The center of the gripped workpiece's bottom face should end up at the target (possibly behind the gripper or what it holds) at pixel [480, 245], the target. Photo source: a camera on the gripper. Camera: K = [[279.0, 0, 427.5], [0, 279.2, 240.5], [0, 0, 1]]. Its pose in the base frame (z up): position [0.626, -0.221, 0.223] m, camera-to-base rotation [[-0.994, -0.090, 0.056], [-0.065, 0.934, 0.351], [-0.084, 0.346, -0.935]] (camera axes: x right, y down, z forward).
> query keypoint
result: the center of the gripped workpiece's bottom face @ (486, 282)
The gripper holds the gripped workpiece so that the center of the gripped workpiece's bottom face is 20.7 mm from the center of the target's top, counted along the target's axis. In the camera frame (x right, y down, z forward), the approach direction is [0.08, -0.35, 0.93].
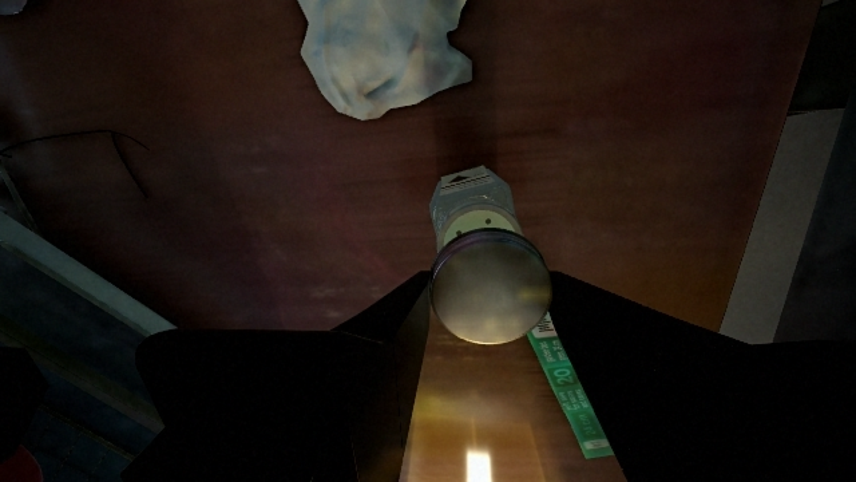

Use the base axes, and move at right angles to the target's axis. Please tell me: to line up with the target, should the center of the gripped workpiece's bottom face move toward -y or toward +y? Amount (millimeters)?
6.8 mm -y

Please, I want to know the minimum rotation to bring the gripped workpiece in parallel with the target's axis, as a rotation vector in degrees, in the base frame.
[0, 0, 0]

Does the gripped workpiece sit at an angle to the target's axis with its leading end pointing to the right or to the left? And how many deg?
0°

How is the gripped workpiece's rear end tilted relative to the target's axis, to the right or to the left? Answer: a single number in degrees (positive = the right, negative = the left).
0

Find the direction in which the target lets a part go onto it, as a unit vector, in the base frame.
[0.00, 0.00, -1.00]

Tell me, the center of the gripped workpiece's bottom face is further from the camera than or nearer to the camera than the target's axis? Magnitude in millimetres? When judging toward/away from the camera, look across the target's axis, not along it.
6.9 mm further
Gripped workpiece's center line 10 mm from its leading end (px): (490, 295)
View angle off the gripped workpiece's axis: 30°
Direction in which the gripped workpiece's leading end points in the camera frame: [0.08, -0.35, 0.93]
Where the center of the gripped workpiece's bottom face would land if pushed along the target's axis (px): (481, 260)
